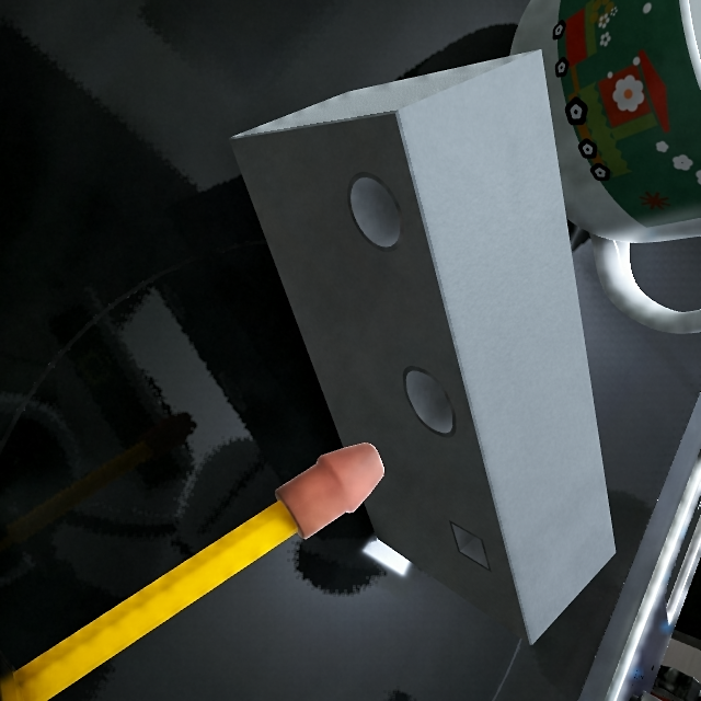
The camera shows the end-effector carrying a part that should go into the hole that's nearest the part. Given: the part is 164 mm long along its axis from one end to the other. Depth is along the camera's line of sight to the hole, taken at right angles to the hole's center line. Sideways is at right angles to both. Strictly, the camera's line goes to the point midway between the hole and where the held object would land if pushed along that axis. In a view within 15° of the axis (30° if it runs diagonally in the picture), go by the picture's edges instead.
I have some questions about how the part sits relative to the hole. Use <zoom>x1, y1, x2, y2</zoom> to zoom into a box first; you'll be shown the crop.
<zoom>170, 290, 550, 670</zoom>
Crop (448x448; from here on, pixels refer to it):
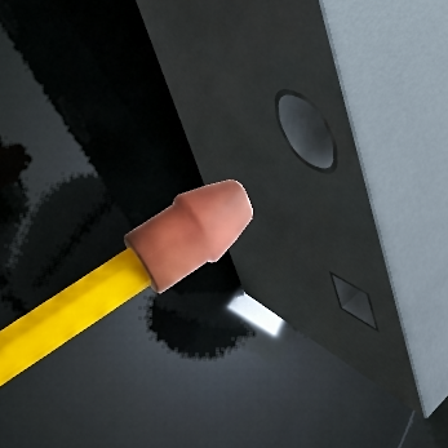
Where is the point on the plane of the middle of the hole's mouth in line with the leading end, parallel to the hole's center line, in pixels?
(320, 139)
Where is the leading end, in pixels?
(244, 196)
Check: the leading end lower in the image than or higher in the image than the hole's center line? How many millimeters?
Lower, 3 mm
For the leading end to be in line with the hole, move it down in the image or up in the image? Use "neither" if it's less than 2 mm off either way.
Up
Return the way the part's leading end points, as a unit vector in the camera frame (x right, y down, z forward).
[0.82, -0.48, 0.32]
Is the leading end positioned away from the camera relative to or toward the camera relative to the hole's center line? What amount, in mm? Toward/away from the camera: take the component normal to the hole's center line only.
Toward, 3 mm
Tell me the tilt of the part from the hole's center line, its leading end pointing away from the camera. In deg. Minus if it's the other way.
-8
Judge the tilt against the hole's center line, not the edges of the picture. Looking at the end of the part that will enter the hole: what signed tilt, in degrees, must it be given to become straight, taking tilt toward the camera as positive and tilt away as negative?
-8°
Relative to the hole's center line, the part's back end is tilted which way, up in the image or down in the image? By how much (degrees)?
Up, 3°
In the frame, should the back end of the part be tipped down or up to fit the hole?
down
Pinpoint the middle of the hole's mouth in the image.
(305, 131)
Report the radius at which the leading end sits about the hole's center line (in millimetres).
4 mm
